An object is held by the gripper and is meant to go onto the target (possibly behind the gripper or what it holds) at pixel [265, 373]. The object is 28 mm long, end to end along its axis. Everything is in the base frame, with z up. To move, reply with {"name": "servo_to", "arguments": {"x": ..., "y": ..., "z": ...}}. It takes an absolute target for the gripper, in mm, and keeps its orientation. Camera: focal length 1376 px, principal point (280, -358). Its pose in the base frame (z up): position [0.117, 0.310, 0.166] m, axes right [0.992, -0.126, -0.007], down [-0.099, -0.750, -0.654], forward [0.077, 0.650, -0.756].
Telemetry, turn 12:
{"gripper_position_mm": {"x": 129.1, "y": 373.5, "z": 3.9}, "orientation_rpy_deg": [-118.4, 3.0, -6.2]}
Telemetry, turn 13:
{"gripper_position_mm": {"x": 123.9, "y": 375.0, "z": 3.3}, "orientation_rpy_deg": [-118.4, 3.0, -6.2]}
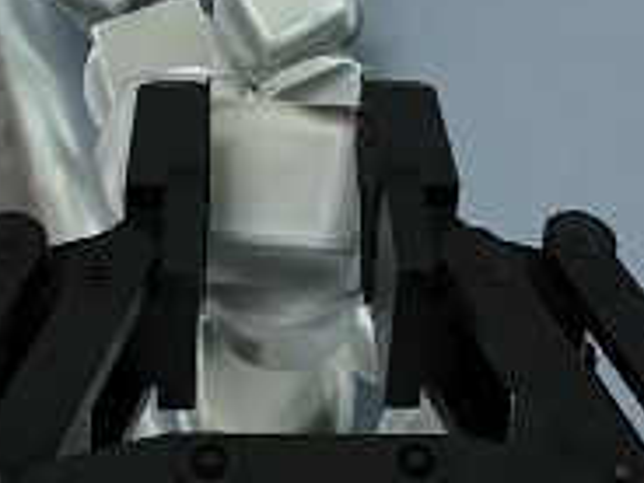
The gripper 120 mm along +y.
{"name": "servo_to", "arguments": {"x": 123.9, "y": 495.0, "z": 3.3}}
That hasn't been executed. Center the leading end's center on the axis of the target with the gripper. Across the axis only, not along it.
{"name": "servo_to", "arguments": {"x": 120.9, "y": 373.4, "z": 3.3}}
